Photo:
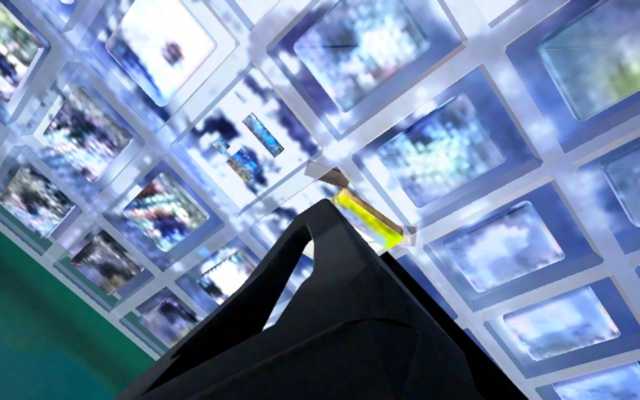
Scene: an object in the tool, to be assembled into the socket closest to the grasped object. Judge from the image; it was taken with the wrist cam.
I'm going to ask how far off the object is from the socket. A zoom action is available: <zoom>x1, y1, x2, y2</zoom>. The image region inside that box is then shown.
<zoom>150, 10, 530, 390</zoom>
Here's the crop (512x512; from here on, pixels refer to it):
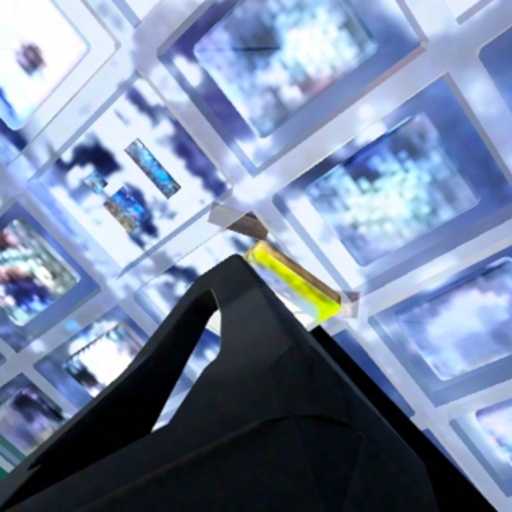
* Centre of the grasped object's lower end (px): [263, 299]
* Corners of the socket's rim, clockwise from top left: [129, 295], [251, 209], [334, 312], [209, 378]
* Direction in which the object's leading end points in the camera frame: [0.20, -0.62, 0.76]
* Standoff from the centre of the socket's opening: 5 mm
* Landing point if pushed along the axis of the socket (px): [265, 289]
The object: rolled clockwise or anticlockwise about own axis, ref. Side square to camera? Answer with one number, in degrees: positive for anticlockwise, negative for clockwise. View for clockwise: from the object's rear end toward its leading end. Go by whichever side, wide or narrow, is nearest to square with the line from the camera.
-30.1
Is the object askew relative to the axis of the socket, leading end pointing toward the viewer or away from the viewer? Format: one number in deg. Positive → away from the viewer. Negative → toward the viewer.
-11.2
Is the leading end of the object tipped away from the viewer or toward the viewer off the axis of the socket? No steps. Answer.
Toward
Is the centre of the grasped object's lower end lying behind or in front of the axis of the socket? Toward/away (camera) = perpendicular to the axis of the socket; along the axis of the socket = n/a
In front
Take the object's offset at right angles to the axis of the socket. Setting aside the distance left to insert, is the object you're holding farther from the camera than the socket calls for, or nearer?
Nearer
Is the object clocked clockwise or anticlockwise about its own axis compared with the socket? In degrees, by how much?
11.8 degrees anticlockwise
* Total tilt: 11.4 degrees
